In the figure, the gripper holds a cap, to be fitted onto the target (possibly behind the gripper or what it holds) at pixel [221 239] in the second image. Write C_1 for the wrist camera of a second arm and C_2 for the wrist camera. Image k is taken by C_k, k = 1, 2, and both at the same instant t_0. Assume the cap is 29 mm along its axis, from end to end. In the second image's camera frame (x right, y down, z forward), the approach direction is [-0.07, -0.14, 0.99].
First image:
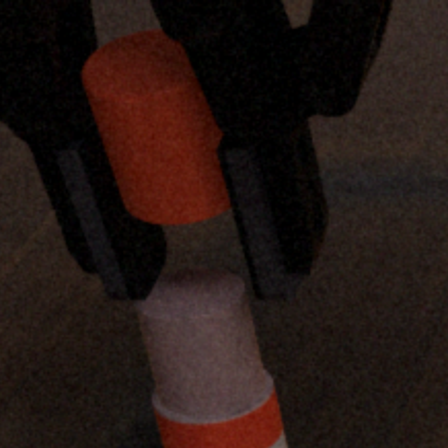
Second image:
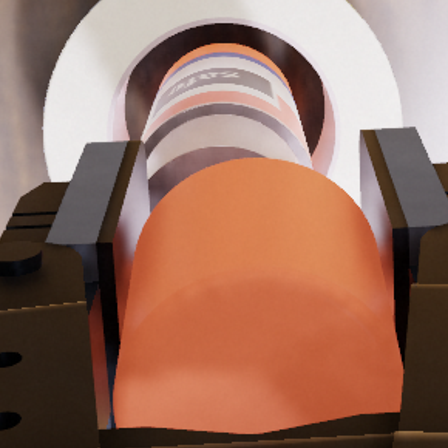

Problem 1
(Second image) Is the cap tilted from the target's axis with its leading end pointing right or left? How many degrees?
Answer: 0°

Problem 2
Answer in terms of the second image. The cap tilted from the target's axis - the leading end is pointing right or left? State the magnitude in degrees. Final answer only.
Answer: 0°

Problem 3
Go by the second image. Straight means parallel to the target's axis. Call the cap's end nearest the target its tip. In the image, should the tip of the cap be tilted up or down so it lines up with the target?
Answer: down

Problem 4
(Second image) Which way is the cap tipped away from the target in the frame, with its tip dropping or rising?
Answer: rising

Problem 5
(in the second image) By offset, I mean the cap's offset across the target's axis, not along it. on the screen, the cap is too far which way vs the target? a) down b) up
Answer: b

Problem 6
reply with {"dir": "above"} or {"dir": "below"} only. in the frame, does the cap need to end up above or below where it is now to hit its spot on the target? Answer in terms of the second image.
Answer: {"dir": "below"}

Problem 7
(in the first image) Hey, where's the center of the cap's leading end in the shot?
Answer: x=187, y=188

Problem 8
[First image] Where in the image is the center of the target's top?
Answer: x=189, y=292

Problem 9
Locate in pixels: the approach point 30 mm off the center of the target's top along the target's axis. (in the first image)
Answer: x=157, y=159

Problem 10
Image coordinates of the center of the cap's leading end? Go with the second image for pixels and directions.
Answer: x=257, y=272

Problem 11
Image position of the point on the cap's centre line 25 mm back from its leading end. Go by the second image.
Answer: x=260, y=388

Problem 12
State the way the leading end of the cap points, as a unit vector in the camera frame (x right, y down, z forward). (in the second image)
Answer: [-0.06, -0.29, 0.95]

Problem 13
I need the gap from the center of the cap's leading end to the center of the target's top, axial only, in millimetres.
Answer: 23 mm

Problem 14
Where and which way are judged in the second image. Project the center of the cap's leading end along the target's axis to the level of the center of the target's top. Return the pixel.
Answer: x=253, y=222

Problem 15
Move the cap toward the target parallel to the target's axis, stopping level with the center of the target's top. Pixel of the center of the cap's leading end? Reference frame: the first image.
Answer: x=210, y=288

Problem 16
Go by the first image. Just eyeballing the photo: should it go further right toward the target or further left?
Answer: It should go further left.

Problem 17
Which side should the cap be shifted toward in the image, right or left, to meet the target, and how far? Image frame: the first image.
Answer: Left, 5 mm
